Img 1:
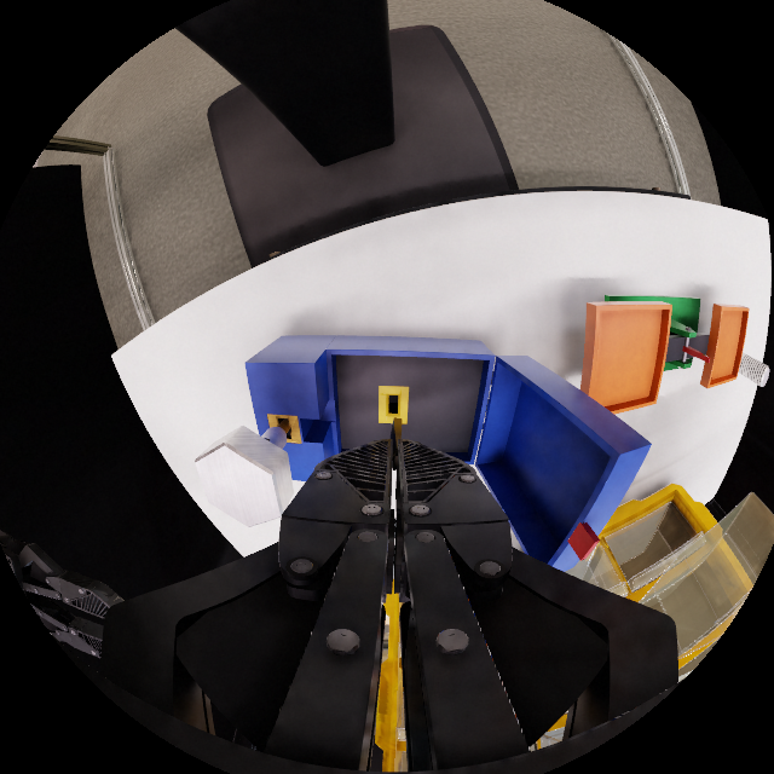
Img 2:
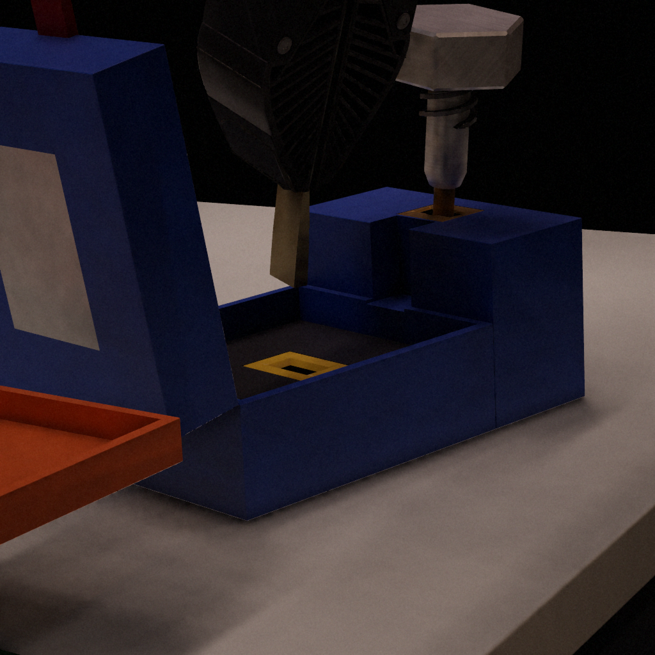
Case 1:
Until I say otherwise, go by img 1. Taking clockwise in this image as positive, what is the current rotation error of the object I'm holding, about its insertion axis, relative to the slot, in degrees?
+8°
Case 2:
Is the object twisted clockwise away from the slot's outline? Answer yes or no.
Yes
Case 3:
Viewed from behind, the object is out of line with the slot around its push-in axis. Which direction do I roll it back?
Counterclockwise
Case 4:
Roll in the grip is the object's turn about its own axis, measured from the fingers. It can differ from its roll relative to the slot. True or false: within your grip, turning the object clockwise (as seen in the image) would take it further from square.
True
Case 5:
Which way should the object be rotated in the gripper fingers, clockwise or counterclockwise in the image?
Counterclockwise
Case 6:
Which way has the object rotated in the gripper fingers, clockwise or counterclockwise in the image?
Clockwise
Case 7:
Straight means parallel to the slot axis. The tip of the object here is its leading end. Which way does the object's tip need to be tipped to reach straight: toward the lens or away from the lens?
Toward the lens, by 9°.
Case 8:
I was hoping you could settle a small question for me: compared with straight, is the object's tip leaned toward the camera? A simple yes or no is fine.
No
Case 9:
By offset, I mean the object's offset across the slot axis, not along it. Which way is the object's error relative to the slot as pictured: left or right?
Right
